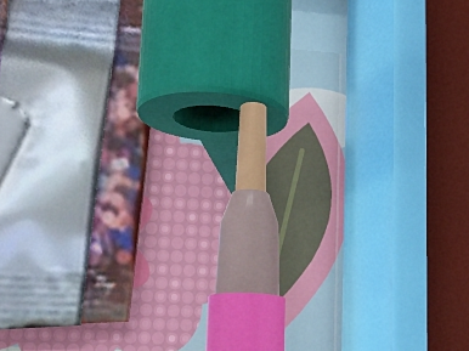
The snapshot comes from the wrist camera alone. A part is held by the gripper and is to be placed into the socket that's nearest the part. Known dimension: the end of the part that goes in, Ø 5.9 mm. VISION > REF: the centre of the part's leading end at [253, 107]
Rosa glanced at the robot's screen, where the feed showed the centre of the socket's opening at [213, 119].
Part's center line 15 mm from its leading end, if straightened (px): [248, 257]
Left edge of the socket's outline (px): [172, 117]
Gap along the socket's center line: 2 mm

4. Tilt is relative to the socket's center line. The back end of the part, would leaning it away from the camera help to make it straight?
Yes

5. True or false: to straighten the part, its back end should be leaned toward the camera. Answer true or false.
false
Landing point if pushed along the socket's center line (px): [254, 88]
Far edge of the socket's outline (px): [213, 132]
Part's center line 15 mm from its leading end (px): [248, 255]

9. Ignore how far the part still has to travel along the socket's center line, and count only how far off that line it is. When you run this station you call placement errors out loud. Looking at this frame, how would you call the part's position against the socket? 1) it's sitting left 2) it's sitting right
2

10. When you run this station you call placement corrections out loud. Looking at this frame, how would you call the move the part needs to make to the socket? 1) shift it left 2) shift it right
1

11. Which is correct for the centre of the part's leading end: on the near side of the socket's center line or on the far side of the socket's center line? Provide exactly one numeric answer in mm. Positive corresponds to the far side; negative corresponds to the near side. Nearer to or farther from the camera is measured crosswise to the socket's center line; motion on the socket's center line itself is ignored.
-10

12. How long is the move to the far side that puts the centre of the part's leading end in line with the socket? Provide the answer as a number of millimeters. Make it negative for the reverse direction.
10
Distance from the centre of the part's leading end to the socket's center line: 11 mm
